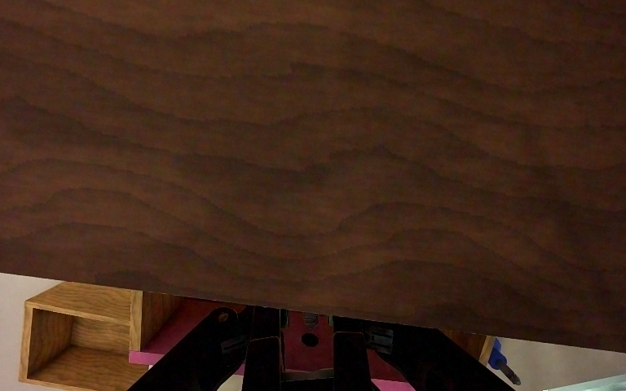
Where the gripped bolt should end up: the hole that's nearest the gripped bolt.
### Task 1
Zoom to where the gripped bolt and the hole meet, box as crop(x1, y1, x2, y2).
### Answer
crop(270, 270, 370, 370)
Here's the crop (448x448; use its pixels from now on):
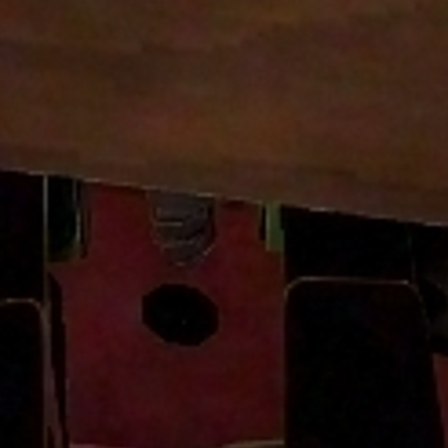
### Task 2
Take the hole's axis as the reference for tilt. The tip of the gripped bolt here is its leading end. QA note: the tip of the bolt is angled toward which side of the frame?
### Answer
Right
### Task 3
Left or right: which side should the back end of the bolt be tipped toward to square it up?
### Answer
Right
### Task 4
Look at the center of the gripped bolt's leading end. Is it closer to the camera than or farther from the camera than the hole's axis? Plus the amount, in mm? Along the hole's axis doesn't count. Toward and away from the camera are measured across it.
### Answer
1 mm closer
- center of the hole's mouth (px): (181, 309)
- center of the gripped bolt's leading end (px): (185, 258)
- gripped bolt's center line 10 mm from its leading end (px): (181, 198)
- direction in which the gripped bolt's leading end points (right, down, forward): [0.06, 0.98, 0.18]
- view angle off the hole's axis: 49 degrees
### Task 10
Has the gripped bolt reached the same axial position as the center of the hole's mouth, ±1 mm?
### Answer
no
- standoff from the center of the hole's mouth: 9 mm
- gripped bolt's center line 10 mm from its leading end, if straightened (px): (196, 198)
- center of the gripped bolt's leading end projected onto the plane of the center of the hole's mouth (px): (175, 311)
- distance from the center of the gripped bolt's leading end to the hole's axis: 1 mm
